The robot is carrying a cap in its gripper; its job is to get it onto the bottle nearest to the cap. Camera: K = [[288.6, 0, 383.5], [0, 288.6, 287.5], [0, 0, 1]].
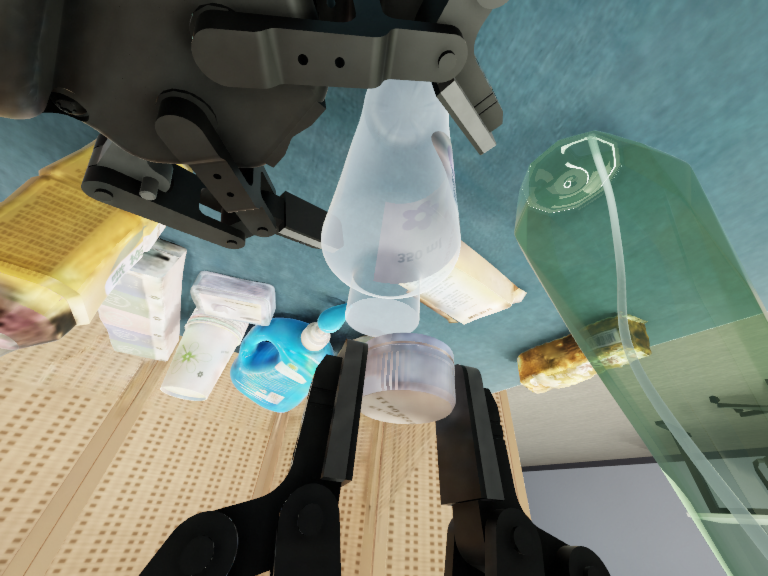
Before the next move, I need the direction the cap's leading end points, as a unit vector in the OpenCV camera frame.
[0.06, -0.75, 0.66]

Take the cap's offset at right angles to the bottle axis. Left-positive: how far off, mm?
-8.8 mm

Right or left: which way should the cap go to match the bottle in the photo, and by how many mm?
Left, 8.8 mm

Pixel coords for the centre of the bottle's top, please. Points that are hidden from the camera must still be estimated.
(381, 319)

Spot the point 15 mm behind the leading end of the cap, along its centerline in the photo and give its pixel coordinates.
(405, 401)

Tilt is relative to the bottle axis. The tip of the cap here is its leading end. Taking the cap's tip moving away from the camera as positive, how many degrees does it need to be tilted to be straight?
-3°

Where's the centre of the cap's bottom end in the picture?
(405, 358)

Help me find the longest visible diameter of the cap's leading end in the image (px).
95 px

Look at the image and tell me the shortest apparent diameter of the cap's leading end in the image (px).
46 px

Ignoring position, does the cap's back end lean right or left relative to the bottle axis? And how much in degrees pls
Right, 1°

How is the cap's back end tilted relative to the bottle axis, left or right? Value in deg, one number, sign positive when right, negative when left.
1

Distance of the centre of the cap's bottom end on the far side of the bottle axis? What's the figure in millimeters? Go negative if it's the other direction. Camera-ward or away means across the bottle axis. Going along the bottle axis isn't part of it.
11.4

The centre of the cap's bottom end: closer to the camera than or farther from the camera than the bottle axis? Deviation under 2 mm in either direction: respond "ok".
Farther

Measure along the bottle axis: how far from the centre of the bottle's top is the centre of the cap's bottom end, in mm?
8.0 mm

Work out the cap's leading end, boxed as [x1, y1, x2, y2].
[358, 332, 453, 378]

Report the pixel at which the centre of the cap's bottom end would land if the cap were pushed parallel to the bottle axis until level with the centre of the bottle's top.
(405, 337)

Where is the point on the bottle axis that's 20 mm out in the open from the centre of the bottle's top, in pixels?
(376, 377)
